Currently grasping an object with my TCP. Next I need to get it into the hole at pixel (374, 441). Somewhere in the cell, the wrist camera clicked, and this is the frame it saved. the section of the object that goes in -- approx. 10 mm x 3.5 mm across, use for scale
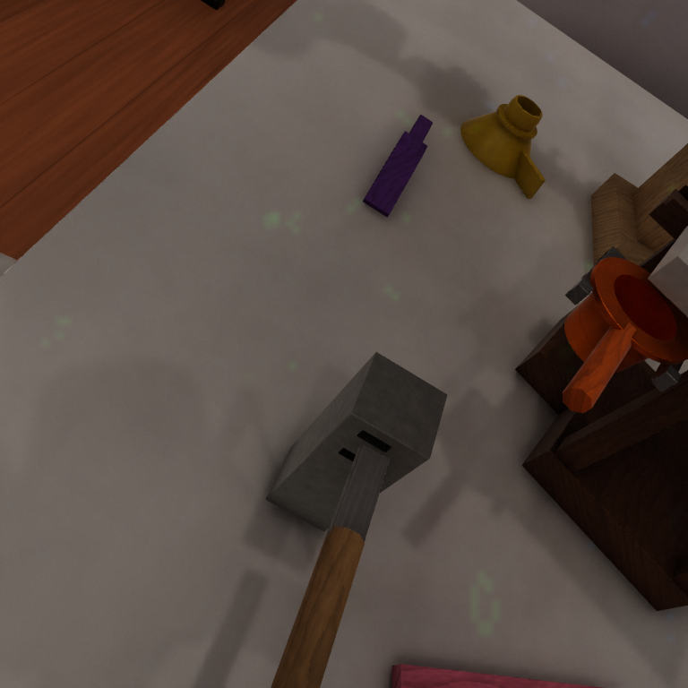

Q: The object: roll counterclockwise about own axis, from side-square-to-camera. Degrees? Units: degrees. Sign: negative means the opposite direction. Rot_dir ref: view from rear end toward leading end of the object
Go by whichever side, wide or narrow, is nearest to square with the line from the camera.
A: -16
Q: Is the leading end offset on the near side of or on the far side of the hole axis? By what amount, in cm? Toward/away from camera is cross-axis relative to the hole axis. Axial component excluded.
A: near side, 0.6 cm
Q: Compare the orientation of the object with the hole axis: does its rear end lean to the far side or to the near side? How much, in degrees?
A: 0°
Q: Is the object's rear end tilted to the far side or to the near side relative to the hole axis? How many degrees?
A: 0°
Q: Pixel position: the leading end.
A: (374, 453)
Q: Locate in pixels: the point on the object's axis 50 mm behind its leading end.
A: (319, 615)
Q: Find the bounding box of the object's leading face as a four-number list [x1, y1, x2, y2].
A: [357, 443, 390, 462]
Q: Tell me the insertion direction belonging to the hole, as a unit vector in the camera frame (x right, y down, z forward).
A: [0.32, -0.69, 0.65]
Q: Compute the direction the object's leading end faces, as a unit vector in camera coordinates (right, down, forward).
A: [0.31, -0.69, 0.65]
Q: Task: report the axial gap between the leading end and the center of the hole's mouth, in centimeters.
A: 0.8 cm
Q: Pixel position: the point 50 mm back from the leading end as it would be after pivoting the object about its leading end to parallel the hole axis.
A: (317, 614)
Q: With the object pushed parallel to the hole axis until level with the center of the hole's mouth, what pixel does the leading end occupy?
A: (381, 433)
